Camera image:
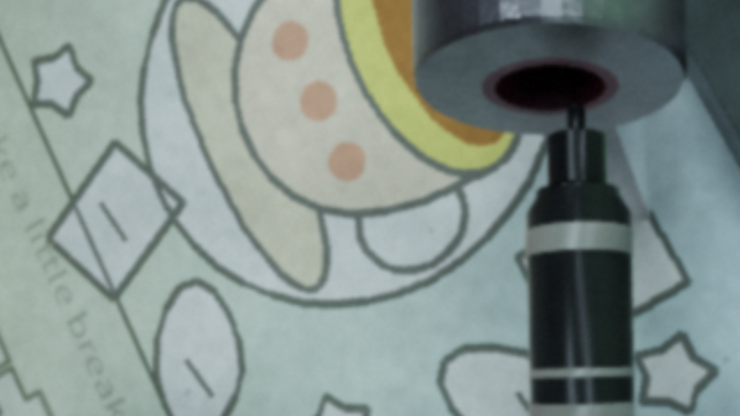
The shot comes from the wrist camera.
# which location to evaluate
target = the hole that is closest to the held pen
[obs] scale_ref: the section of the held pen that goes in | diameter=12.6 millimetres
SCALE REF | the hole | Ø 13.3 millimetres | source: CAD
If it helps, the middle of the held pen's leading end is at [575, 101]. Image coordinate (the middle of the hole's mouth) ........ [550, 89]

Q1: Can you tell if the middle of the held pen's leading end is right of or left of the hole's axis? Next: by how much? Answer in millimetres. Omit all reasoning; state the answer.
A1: 3.0 mm right
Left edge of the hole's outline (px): [494, 90]

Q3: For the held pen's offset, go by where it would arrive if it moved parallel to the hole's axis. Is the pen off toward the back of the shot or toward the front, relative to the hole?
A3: Toward the front

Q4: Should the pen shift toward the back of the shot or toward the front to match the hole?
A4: Toward the back
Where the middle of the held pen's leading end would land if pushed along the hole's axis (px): [575, 77]
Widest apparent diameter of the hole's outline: 110 px
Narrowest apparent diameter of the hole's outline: 45 px
